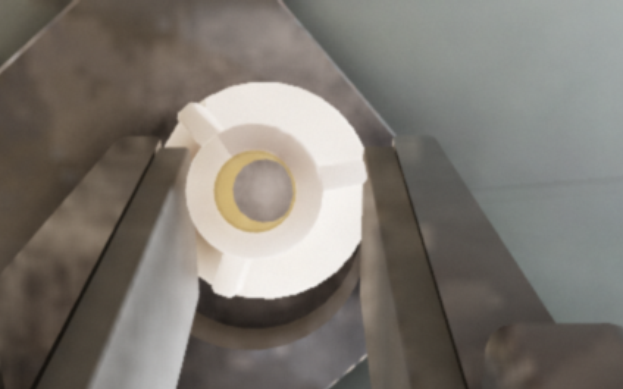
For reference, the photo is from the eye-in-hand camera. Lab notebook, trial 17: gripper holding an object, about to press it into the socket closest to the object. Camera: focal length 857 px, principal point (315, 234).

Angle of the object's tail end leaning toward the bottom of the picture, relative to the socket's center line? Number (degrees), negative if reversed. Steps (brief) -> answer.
Leading end at (265, 190)
10 mm back along its center line: (259, 191)
If it were straight, that would be at (261, 197)
The difference has a component of 6.6 px toward the top of the picture
At about 9.89 px/mm, that's 6.6 / 9.89 = 0.7 mm
Its tail end leans asin(0.7 / 10) = 4° that way, so its leading end points toward the bottom of the picture
Answer: -4

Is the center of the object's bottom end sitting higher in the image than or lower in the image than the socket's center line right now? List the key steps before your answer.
Leading end at (265, 190), socket at (250, 235)
Gap along the axis ≈ 3.7 mm
Pushed straight in, it lands at (266, 188)
Its miss has a component of 46.5 px toward the top of the picture
Scale that way ≈ 8.5 px/mm
Offset = 46.5 / 8.5 = 5.5 mm
Answer: higher
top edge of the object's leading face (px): (264, 83)
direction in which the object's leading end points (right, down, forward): [0.00, -0.06, 1.00]
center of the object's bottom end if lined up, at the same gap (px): (248, 239)
